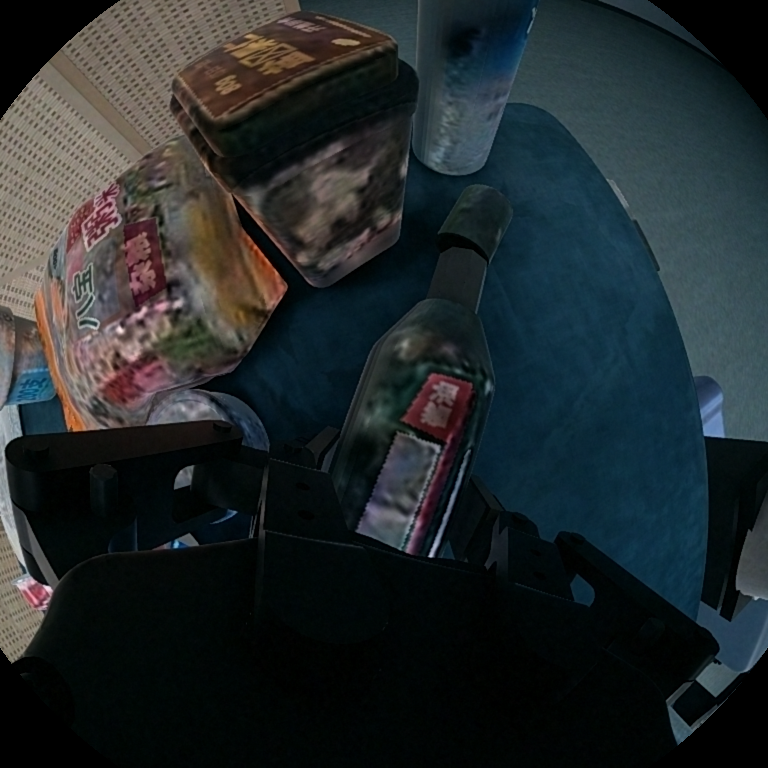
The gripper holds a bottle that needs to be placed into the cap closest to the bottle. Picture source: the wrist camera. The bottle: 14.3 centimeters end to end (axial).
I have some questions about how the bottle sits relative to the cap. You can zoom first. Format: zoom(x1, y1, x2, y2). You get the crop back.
zoom(320, 160, 550, 390)
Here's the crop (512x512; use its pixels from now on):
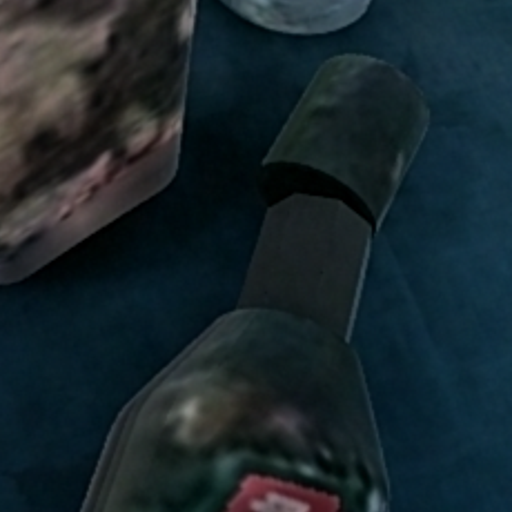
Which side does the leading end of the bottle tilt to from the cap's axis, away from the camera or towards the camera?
away
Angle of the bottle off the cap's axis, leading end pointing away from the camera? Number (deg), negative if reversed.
10.0
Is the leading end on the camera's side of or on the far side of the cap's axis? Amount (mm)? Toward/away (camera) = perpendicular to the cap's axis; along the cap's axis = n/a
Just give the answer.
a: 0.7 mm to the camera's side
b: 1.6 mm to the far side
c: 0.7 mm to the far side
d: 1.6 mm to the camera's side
d
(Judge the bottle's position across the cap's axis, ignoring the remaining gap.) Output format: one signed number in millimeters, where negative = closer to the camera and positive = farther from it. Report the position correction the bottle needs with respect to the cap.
1.6
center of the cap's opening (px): x=315, y=205
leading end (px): x=319, y=229
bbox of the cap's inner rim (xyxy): [262, 167, 368, 240]
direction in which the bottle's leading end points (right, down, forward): [0.32, -0.92, 0.21]
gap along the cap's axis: 5.3 mm
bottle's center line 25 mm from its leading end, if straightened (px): x=265, y=330
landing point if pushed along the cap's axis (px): x=330, y=209
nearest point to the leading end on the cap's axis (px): x=304, y=224
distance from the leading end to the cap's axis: 3.5 mm
